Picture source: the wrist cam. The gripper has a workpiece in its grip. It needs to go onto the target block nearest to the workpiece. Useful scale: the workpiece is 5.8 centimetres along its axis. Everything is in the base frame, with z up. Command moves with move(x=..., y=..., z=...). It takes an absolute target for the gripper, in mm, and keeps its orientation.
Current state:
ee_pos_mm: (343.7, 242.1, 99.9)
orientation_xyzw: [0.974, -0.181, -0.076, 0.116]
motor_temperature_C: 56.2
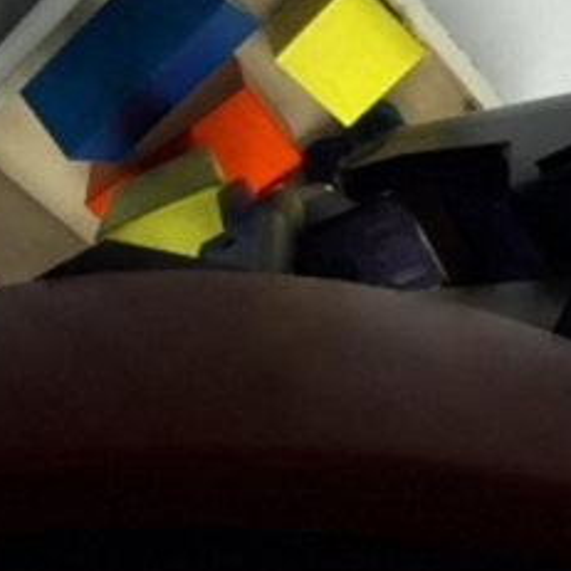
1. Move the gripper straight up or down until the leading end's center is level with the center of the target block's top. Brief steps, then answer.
Now at (343.7, 242.1, 99.9)
Move by (0.0, 0.0, -18.0)
x: 343.7 + 0.0 = 343.7
y: 242.1 + 0.0 = 242.1
z: 99.9 - 18.0 = 81.9
=> move(x=343.7, y=242.1, z=81.9)
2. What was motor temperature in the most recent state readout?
56.2 C
